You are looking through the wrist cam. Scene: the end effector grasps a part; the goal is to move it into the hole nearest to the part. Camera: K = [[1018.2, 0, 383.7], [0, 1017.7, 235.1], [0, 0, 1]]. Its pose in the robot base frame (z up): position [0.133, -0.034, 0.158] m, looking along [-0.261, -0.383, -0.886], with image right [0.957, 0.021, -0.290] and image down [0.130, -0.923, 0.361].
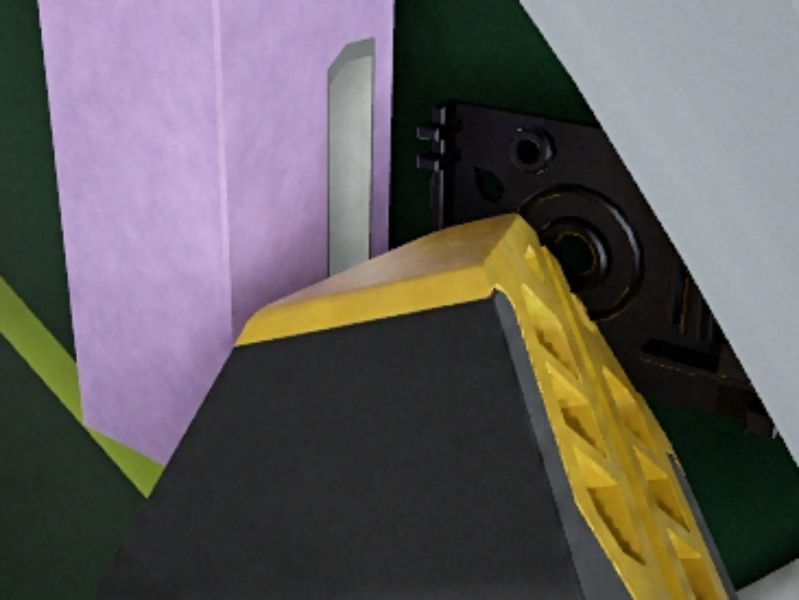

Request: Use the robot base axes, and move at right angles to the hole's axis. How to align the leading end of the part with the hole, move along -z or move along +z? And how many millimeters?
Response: +z, 4.9 mm

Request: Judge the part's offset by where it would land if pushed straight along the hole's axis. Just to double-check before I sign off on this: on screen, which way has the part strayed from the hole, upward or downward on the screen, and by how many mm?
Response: Downward, 2.0 mm

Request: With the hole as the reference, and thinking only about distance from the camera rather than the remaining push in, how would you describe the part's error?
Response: Further from the camera than the target

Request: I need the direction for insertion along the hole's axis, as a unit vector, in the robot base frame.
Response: [-0.95, 0.00, -0.32]

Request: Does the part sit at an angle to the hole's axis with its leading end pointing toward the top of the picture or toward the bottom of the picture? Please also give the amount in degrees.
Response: down, 1.2°

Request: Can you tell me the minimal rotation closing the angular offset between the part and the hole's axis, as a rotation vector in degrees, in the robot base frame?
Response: [0, 0, -1]

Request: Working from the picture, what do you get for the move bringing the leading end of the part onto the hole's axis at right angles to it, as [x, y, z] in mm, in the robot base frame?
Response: [-1.7, 4.6, 4.9]

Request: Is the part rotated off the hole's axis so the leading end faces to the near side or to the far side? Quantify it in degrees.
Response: far side, 0.3°
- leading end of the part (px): (431, 224)
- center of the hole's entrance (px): (350, 188)
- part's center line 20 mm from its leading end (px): (554, 256)
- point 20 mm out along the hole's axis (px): (465, 219)
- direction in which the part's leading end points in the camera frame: [-0.81, -0.22, 0.54]
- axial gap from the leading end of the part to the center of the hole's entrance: 11.3 mm
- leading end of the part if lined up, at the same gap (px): (413, 205)
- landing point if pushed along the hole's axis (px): (370, 207)
